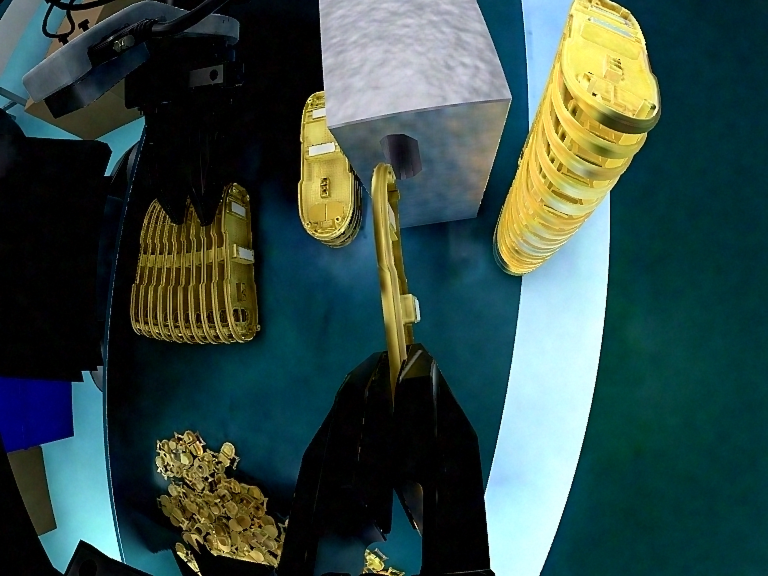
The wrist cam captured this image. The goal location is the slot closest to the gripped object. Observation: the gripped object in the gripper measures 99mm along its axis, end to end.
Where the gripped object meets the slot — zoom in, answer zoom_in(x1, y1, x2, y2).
zoom_in(210, 90, 490, 370)
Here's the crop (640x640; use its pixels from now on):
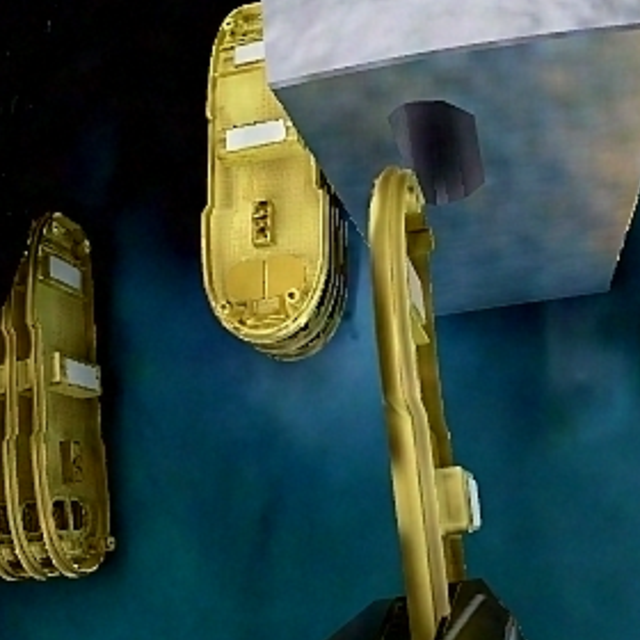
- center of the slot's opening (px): (442, 157)
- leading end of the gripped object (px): (398, 180)
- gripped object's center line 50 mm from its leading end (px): (441, 531)
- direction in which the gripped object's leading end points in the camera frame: [-0.11, -0.99, 0.09]
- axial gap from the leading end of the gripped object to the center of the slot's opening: 3.6 mm
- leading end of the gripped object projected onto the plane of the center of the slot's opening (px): (395, 158)

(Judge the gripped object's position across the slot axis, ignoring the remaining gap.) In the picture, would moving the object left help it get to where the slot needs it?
No

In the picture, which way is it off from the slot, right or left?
left

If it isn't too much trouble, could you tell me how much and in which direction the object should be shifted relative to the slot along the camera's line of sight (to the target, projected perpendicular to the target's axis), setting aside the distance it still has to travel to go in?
2.1 mm away from the camera

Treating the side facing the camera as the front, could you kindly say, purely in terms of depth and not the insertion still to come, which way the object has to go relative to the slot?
Toward the back

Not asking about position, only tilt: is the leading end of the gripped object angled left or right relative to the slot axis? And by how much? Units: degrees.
0°
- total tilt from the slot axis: 1°
